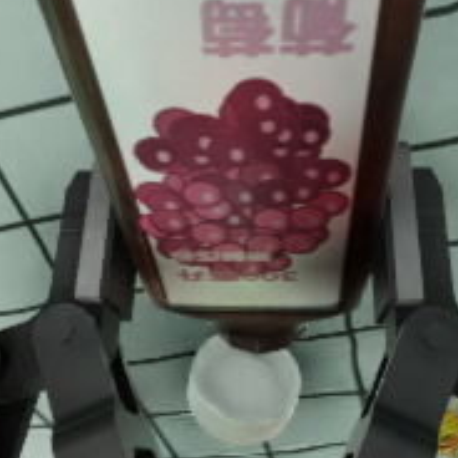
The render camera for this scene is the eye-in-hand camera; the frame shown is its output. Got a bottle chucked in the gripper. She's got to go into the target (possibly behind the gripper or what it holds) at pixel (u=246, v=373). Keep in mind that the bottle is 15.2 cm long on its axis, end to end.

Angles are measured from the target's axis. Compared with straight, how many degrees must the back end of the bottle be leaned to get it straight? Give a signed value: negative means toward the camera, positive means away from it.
+16°
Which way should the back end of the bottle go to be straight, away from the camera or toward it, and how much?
Away from the camera, 16 degrees.
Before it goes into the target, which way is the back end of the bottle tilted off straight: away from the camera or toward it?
The back end is tilted 16° toward the camera.
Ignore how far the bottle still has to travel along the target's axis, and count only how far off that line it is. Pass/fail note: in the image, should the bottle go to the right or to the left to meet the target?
To the right
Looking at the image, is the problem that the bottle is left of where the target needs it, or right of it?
It's left of it.
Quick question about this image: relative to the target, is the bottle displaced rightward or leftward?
It's displaced leftward.
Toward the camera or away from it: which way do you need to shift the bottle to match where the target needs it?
Toward
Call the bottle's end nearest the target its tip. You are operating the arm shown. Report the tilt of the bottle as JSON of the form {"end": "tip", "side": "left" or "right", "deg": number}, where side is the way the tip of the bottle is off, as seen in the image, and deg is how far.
{"end": "tip", "side": "right", "deg": 9}
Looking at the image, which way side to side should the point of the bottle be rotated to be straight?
Left
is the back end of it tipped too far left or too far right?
left
